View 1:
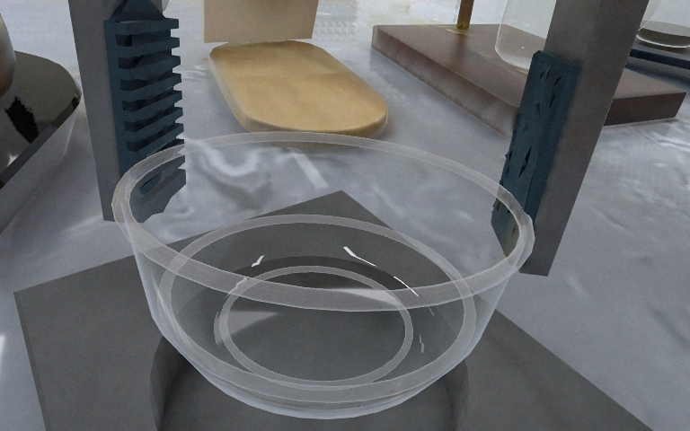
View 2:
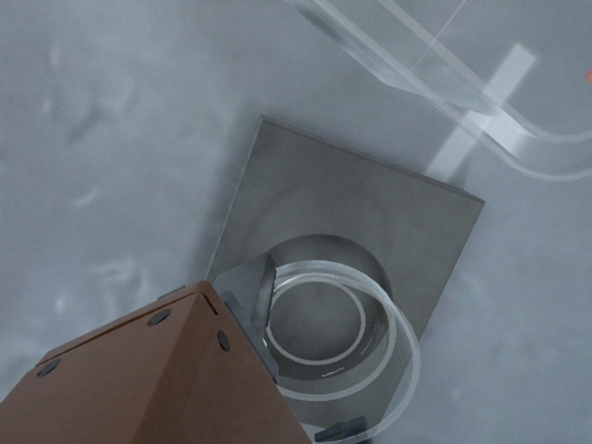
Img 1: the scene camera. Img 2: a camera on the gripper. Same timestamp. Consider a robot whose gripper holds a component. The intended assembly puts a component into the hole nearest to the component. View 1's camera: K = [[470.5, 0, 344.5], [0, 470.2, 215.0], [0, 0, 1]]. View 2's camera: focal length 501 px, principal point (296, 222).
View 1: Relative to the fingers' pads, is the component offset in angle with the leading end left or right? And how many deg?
0°
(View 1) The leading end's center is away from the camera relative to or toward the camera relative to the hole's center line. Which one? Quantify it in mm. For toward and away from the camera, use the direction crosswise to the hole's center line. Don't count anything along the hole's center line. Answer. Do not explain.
away, 1.3 mm
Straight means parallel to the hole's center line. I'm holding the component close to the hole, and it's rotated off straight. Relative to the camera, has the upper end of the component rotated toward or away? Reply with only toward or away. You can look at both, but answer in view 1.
away
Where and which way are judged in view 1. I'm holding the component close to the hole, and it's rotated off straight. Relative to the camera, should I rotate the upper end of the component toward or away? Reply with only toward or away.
toward
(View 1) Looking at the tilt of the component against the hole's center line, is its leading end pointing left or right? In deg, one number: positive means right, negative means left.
-1
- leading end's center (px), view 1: (317, 322)
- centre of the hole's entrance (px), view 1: (314, 353)
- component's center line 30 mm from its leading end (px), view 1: (327, 209)
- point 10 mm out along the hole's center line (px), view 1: (315, 325)
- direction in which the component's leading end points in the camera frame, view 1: [-0.10, 0.90, 0.41]
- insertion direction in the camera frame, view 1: [-0.08, 0.83, 0.56]
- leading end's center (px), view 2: (315, 320)
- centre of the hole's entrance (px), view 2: (314, 310)
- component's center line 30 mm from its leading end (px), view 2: (314, 360)
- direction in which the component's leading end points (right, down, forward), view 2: [0.04, -0.35, 0.94]
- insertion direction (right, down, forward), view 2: [-0.11, -0.28, 0.95]
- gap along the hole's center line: 9.5 mm
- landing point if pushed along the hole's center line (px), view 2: (312, 311)
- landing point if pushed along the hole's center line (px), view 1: (315, 349)
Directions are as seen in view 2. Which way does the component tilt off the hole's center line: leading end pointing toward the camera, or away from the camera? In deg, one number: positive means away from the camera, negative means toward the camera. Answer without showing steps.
-1
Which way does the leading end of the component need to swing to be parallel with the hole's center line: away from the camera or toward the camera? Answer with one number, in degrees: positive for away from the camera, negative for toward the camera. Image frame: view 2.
1
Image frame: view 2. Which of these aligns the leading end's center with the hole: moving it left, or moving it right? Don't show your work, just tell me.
right
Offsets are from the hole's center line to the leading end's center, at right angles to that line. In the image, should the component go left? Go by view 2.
No
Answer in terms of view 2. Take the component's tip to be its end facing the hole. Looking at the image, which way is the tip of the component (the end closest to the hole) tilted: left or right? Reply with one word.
right
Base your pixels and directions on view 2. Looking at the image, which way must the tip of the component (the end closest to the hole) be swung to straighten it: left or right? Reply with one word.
left
